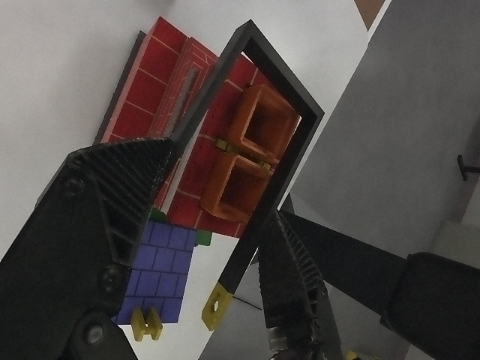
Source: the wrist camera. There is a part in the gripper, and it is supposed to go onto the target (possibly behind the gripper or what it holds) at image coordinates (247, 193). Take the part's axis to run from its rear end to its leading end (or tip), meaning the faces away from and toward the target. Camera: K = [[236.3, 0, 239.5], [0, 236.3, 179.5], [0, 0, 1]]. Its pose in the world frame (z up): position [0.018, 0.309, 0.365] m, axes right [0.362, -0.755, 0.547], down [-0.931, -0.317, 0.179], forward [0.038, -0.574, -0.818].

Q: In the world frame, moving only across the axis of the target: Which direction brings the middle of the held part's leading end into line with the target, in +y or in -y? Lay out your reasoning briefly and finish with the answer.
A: Move down in the image ≈ -0.7 mm, along [-1.00, 0.01, 0.00]
Move away from the camera ≈ 27.2 mm, along [-0.01, -1.00, 0.00]
y: -0.7 × 0.01 + 27.2 × -1.0 = -27.2 mm
Final answer: -y
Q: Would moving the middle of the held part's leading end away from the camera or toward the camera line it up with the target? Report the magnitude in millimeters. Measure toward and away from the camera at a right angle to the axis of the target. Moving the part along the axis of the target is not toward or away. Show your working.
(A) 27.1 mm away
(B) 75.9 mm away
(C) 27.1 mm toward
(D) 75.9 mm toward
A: Leading end at (219, 183), target at (247, 193)
Gap along the axis ≈ 5.8 mm
Pushed straight on, it lands at (214, 181)
Its miss has a component of 35.0 px toward the camera
Scale that way ≈ 1.29 px/mm
Offset = 35.0 / 1.29 = 27.1 mm
Final answer: A
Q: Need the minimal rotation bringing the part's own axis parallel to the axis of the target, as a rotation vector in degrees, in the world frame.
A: [0, -1, 0]
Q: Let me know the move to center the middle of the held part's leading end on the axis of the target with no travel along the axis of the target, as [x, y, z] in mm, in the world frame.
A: [0.5, -27.2, 0.0]
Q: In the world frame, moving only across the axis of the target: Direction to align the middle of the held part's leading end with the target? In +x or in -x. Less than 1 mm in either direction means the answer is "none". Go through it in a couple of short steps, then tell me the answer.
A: Move down in the image ≈ -0.7 mm, along [-1.00, 0.01, 0.00]
Move away from the camera ≈ 27.2 mm, along [-0.01, -1.00, 0.00]
x: -0.7 × -1.0 + 27.2 × -0.01 = 0.4 mm
Final answer: none
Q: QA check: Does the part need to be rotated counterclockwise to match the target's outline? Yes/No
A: Yes
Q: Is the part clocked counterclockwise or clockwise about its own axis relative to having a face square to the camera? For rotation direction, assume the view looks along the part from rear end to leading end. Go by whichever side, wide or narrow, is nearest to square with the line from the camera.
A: Clockwise
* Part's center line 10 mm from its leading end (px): (227, 186)
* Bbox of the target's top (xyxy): [210, 152, 279, 229]
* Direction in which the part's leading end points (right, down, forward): [-0.55, -0.16, 0.82]
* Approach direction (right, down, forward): [-0.55, -0.18, 0.82]
